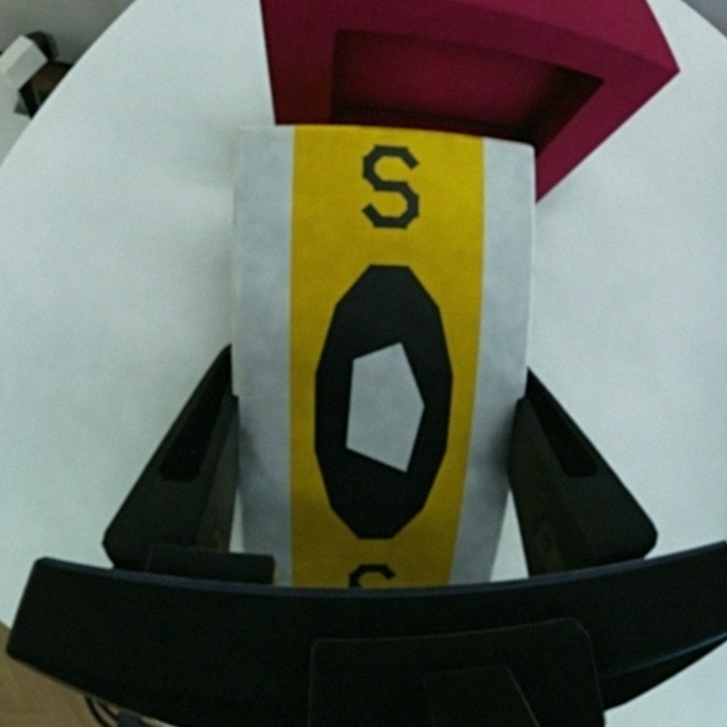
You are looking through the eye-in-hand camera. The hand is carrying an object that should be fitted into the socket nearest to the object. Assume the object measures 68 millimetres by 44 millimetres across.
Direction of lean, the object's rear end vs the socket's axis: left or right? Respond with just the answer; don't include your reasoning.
left
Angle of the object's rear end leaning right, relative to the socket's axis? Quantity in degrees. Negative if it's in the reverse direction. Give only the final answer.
-3.0
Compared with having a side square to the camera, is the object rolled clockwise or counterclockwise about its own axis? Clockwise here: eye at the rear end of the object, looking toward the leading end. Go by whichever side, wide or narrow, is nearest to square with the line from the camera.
clockwise
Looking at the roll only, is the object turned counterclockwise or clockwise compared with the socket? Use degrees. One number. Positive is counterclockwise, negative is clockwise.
+1.8
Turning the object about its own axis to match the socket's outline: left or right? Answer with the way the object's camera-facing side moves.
right
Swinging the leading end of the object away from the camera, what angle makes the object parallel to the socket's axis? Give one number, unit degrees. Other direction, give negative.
+15.2
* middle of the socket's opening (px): (458, 101)
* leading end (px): (380, 153)
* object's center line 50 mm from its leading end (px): (376, 339)
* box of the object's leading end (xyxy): [235, 125, 535, 181]
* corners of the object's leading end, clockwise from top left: (235, 125), (535, 144), (477, 181), (263, 171)
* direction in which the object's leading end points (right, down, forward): [0.02, -0.98, -0.21]
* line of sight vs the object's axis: 73.3°
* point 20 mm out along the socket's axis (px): (464, 158)
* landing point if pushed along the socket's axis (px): (379, 99)
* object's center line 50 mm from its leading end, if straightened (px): (381, 338)
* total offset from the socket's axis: 2.2 cm
